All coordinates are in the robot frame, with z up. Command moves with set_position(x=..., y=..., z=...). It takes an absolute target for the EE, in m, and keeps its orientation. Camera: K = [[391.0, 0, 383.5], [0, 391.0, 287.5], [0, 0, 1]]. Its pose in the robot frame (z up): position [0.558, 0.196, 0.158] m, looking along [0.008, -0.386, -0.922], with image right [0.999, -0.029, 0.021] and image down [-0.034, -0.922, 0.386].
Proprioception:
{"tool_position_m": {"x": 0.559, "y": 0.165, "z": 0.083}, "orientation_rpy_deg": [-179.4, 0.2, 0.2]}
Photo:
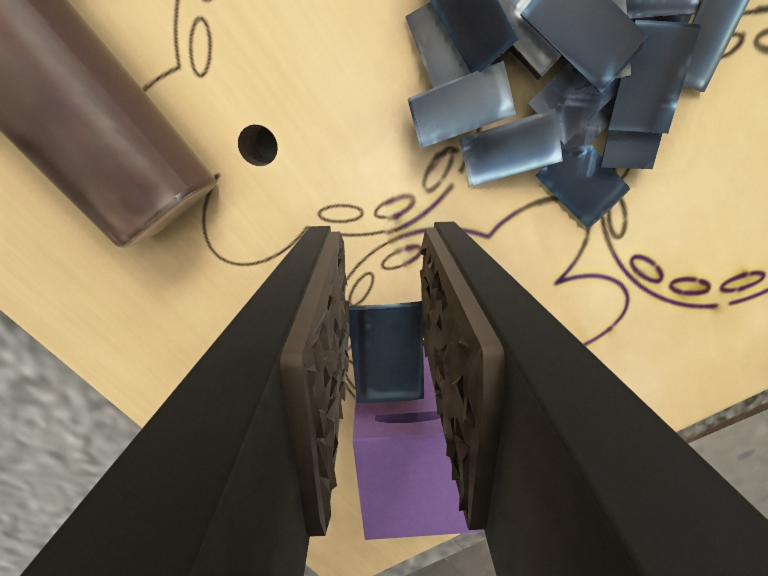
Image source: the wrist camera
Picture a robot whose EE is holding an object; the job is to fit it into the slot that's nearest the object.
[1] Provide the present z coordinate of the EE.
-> 0.083 m
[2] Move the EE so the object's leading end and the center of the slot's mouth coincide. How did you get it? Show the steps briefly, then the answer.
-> Now at {"x": 0.559, "y": 0.165, "z": 0.083}
Move by {"x": 0.005, "y": -0.008, "z": -0.004}
x: 0.559 + 0.005 = 0.564
y: 0.165 - 0.008 = 0.157
z: 0.083 - 0.004 = 0.079
Answer: set_position(x=0.564, y=0.157, z=0.079)
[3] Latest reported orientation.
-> [-179.4, 0.2, 0.2]
